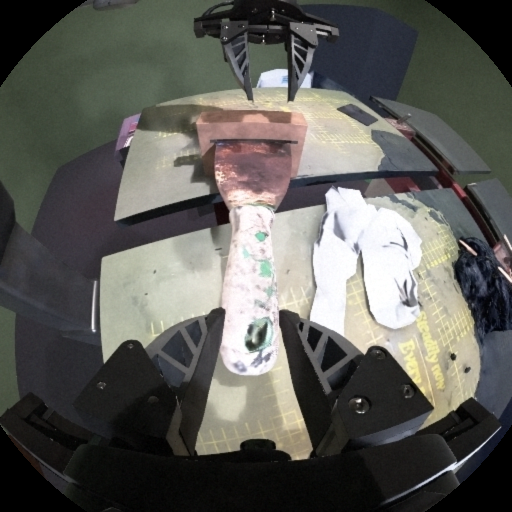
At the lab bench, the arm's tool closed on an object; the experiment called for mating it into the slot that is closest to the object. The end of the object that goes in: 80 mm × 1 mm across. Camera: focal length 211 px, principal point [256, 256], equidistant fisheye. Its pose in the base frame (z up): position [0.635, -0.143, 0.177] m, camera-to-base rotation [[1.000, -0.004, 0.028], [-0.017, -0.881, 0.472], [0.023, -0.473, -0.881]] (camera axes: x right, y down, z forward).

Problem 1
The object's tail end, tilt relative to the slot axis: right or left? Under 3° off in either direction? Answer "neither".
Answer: neither
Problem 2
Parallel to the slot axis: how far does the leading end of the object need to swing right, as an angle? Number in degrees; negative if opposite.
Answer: -1
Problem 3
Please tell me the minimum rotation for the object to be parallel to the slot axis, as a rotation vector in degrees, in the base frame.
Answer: [1, 0, 1]
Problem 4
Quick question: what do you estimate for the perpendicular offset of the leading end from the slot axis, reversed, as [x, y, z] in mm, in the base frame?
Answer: [0.4, 0.0, 0.2]
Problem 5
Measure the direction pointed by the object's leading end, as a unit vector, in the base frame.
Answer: [0.02, 1.00, -0.02]
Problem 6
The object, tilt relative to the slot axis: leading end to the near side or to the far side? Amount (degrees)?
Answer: Far side, 1°
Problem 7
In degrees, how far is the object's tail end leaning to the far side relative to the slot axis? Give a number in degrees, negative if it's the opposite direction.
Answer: -1
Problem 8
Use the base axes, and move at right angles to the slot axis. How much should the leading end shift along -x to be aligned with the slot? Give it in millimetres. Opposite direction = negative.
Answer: 0
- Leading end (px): [253, 141]
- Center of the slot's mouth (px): [254, 140]
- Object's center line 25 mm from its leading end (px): [253, 153]
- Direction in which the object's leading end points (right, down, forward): [0.00, -0.87, 0.49]
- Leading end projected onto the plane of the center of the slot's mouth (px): [253, 140]
